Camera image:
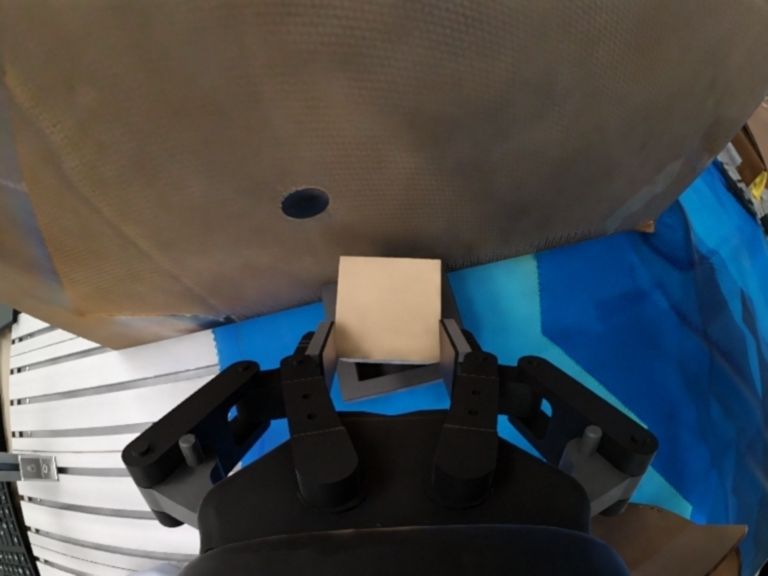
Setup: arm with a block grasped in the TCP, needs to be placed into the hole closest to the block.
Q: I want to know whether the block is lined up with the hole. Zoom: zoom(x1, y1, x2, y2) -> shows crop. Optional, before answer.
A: zoom(330, 270, 490, 430)
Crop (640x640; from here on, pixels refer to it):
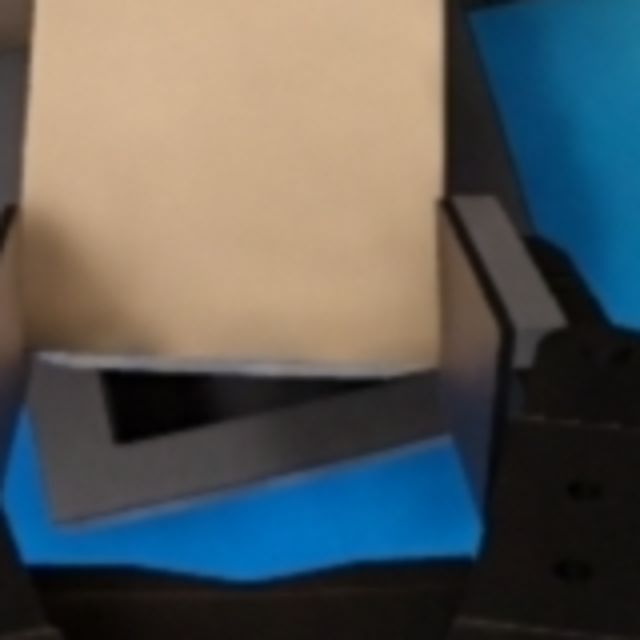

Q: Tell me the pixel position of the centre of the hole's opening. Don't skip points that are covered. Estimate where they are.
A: (230, 265)

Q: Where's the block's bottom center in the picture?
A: (232, 211)

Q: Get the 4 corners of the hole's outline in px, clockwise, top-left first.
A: (52, 156), (339, 93), (416, 375), (114, 446)

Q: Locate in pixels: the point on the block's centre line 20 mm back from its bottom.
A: (233, 189)

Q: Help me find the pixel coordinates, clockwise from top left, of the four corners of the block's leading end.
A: (80, 49), (394, 60), (390, 377), (62, 365)

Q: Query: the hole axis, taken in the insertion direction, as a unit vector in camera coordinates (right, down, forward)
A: [0.00, 0.36, 0.93]

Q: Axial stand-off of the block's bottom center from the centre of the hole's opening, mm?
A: Unclear from nearly end-on: probably 17 to 40 mm. A side view would settle it.

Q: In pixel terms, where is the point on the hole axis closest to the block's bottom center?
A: (232, 234)

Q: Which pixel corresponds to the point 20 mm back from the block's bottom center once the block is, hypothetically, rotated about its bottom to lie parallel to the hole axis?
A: (234, 172)

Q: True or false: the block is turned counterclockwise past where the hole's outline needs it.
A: False

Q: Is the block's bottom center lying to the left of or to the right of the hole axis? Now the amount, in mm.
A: left, 0.1 mm

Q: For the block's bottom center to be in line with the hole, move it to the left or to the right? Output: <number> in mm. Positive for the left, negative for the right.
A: -0.1

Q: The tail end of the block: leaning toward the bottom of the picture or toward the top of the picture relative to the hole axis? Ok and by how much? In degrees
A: down, 7°

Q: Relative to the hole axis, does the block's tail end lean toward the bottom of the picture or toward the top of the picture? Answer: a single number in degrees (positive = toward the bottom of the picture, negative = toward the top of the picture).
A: 7

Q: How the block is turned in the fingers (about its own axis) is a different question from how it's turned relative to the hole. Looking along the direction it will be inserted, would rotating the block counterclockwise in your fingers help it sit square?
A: Yes

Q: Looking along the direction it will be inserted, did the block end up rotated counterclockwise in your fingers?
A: No

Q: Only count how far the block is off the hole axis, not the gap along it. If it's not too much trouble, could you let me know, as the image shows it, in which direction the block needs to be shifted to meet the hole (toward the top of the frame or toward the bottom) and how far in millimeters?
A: Toward the bottom of the frame, 3.6 mm

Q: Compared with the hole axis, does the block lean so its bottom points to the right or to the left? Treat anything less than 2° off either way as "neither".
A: neither
